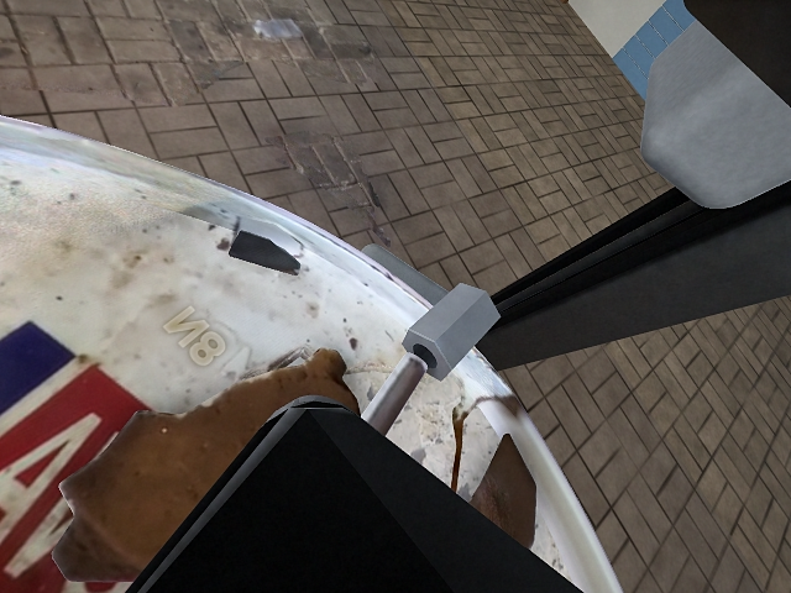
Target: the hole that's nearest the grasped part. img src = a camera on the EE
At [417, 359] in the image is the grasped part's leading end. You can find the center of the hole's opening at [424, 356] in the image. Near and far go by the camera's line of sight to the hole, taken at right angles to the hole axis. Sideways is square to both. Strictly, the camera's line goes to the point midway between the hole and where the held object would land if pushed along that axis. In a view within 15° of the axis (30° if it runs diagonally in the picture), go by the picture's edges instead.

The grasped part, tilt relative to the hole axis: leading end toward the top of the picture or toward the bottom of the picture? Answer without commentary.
Up

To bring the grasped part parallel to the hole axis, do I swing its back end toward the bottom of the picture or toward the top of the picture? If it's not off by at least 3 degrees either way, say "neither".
Up

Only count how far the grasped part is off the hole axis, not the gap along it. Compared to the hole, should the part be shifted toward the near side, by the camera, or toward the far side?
Toward the near side, 2.7 mm.

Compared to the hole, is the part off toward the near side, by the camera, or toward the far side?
Toward the far side, 2.7 mm.

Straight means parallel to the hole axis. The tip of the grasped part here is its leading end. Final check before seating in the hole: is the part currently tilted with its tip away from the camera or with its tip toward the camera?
It is tilted with its tip 12° toward the camera.

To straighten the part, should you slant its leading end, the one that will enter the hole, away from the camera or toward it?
away

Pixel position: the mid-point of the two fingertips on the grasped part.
[300, 527]

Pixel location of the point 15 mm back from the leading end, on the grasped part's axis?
[391, 399]

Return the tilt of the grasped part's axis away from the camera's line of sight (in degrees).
76

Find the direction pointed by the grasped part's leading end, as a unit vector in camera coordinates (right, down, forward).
[0.57, -0.75, 0.35]

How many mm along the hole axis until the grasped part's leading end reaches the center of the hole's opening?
1.5 mm

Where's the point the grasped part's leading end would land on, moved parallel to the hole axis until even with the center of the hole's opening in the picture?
[420, 356]

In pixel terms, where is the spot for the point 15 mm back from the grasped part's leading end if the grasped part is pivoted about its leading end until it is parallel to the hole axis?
[385, 390]

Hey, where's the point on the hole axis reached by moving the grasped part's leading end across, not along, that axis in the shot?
[421, 359]

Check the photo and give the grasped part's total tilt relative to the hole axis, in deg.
16
